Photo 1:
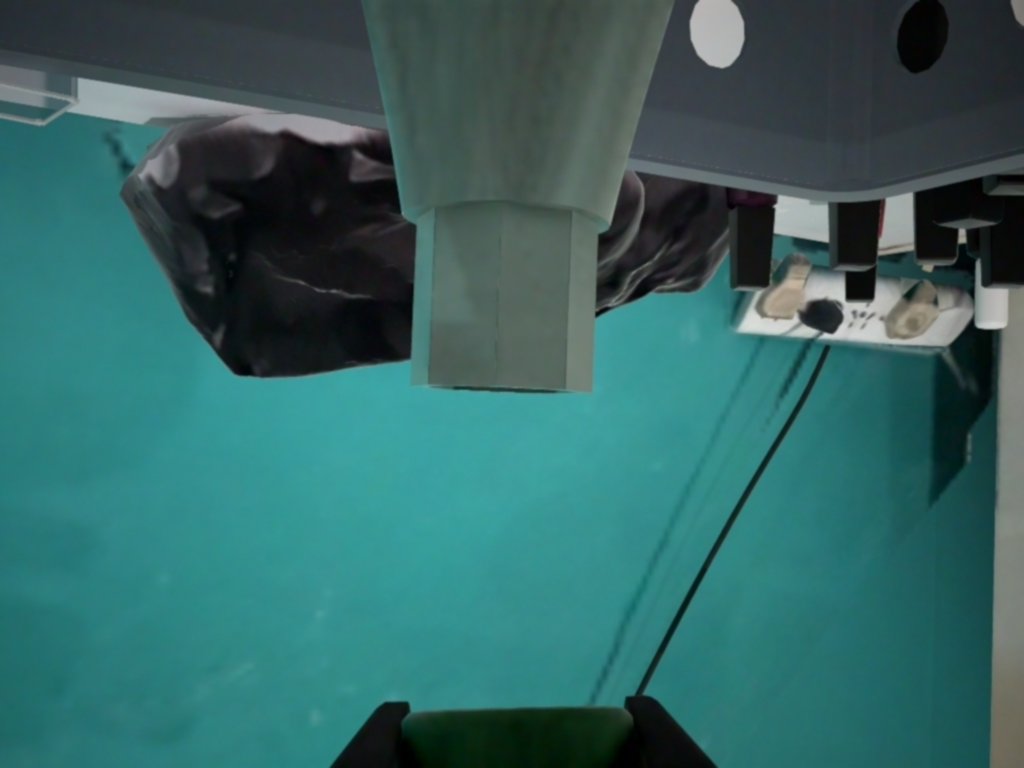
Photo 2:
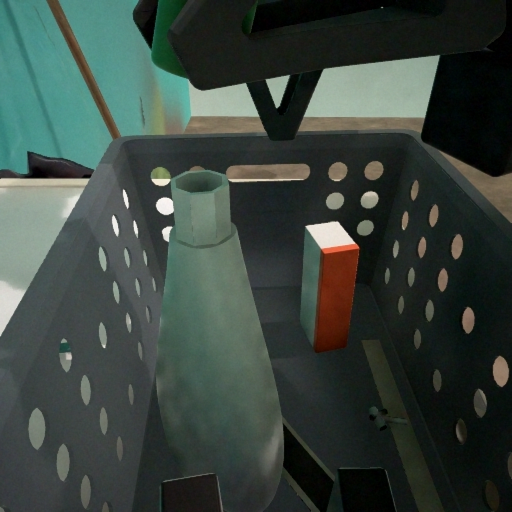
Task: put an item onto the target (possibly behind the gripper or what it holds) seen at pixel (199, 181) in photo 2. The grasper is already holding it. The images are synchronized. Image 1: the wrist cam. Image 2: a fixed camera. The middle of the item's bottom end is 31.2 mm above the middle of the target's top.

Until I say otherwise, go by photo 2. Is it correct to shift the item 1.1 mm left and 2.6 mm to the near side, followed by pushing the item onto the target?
Not yet. That move goes the wrong way. Swing the item's tail end 15 degrees left and 3 degrees to the near side, pivoting on its leading end. Shift the item 1.1 mm left and 2.6 mm to the far side. Then push it straight on.
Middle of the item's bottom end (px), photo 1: (516, 708)
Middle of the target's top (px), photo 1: (500, 389)
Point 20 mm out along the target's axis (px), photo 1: (492, 592)
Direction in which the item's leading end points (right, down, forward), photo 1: [-0.02, -0.95, 0.30]
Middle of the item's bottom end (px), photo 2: (195, 73)
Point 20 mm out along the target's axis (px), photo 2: (194, 114)
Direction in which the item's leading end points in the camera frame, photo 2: [-0.25, 0.85, 0.47]
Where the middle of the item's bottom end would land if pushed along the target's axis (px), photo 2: (203, 185)
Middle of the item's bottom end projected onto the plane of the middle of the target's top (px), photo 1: (528, 390)
